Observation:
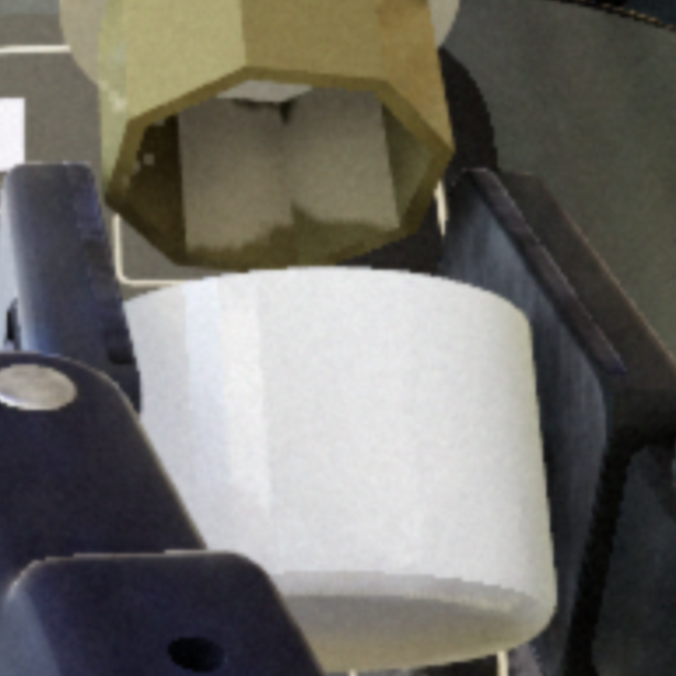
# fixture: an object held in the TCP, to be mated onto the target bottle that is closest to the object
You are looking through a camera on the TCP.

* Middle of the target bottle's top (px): (275, 176)
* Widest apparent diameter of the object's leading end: 453 px
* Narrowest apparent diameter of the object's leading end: 142 px
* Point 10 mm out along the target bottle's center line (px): (287, 287)
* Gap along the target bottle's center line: 13.2 mm
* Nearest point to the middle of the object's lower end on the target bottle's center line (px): (291, 324)
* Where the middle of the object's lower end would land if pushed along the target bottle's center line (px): (282, 199)
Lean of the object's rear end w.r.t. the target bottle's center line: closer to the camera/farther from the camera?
Farther
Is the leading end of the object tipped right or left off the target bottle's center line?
Right
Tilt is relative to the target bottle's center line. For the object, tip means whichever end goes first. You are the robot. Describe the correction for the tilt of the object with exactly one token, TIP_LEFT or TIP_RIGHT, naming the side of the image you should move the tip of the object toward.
TIP_LEFT
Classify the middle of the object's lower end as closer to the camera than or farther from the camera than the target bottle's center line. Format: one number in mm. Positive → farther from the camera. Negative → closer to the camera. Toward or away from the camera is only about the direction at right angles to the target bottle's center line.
2.7
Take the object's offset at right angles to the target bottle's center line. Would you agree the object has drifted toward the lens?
No
